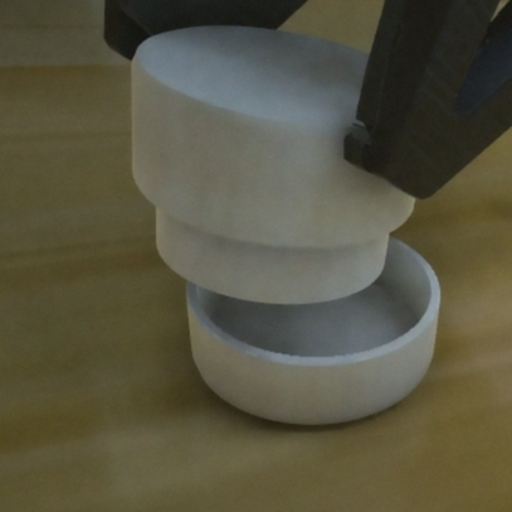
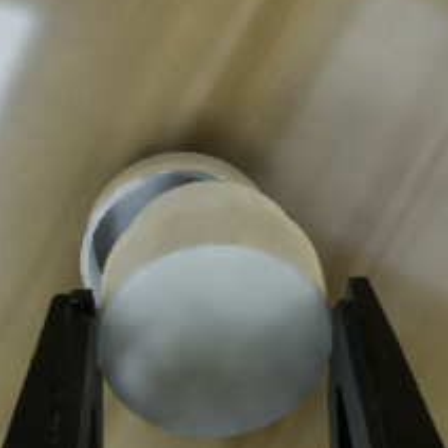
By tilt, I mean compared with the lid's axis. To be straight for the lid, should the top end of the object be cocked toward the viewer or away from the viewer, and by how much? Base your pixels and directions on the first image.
Toward the viewer, 5°
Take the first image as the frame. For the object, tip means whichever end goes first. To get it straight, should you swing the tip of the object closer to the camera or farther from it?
farther
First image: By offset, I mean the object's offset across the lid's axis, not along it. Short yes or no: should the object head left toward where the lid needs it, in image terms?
No
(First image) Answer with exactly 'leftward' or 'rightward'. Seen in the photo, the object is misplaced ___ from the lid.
leftward
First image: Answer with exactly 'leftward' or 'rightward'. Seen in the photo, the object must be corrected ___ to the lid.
rightward
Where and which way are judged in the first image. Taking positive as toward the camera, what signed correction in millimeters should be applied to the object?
+1.6 mm
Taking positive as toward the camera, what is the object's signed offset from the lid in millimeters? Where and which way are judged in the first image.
-1.6 mm
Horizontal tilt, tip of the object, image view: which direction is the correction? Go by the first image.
Right
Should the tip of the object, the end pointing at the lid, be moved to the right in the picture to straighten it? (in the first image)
Yes
